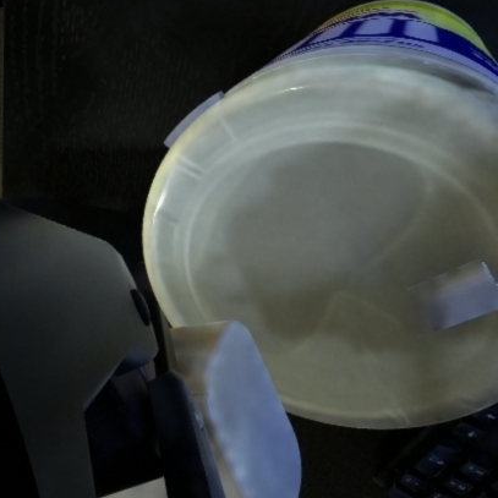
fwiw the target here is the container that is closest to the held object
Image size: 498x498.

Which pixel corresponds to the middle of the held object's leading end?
(190, 387)
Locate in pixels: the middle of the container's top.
(319, 276)
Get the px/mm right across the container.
4.1
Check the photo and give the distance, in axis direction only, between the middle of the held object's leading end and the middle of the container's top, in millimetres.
36.3 mm
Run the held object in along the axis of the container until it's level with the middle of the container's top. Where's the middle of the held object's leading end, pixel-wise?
(233, 307)
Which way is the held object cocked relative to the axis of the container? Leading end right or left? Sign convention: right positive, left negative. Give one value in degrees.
-1
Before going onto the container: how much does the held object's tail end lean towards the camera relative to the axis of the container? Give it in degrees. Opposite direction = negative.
1
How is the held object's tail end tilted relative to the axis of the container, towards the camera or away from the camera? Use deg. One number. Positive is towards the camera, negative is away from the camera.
1
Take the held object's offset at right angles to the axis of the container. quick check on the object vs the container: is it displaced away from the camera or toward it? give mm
away from the camera, 20.9 mm
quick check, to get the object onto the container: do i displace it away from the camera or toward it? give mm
toward the camera, 20.9 mm
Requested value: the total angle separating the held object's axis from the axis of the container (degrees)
1 degree
